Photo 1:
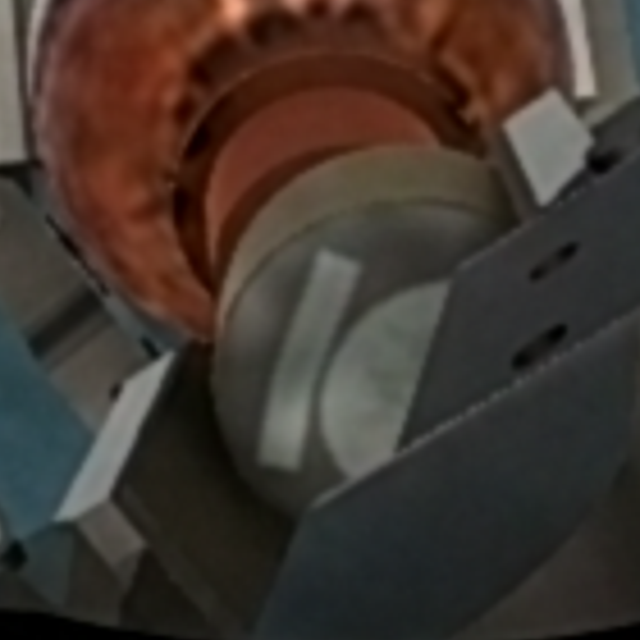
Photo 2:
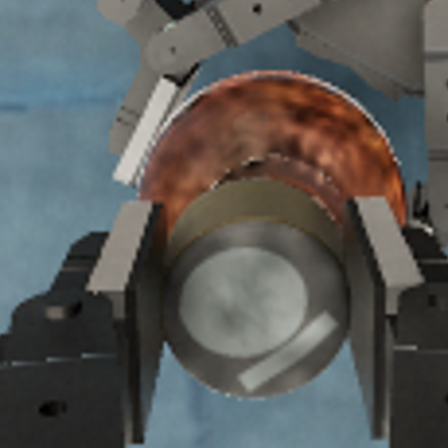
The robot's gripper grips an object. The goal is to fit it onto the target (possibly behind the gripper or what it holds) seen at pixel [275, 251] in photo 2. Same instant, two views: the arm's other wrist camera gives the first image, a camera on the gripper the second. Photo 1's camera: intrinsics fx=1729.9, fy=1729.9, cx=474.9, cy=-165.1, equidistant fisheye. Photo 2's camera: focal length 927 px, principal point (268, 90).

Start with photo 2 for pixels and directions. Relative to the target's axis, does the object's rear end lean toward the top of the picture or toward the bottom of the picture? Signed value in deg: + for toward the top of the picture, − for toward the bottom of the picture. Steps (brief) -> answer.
Leading end at (254, 266)
10 mm back along its center line: (255, 290)
If it were straight, that would be at (255, 278)
The difference has a component of 12.4 px toward the bottom of the picture
At about 6.37 px/mm, that's 12.4 / 6.37 = 1.9 mm
Its rear end leans asin(1.9 / 10) = 11° that way, so its leading end points toward the top of the picture
So: -11
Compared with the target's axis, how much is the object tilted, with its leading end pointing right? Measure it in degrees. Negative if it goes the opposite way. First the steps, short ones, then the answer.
Leading end at (254, 266)
10 mm back along its center line: (255, 290)
If it were straight, that would be at (255, 278)
The difference has a component of 0.6 px right
At about 6.32 px/mm, that's 0.6 / 6.32 = 0.1 mm
Its rear end leans asin(0.1 / 10) = 1° that way, so its leading end points left
So: -1
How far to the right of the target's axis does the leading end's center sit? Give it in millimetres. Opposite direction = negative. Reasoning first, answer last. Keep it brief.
Leading end at (254, 266), target at (275, 251)
Gap along the axis ≈ 15.3 mm
Pushed straight on, it lands at (254, 250)
Its miss has a component of 20.9 px left
Scale that way ≈ 5.39 px/mm
Offset = 20.9 / 5.39 = 3.9 mm
So: -3.9
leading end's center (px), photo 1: (407, 323)
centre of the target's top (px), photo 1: (348, 272)
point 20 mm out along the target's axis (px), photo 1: (373, 372)
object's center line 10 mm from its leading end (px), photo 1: (408, 361)
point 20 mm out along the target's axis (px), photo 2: (278, 273)
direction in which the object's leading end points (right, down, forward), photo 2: [-0.03, -0.20, 0.98]
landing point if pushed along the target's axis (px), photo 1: (385, 251)
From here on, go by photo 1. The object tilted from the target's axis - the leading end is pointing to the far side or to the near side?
far side
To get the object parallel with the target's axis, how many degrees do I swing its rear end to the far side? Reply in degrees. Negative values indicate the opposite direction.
10
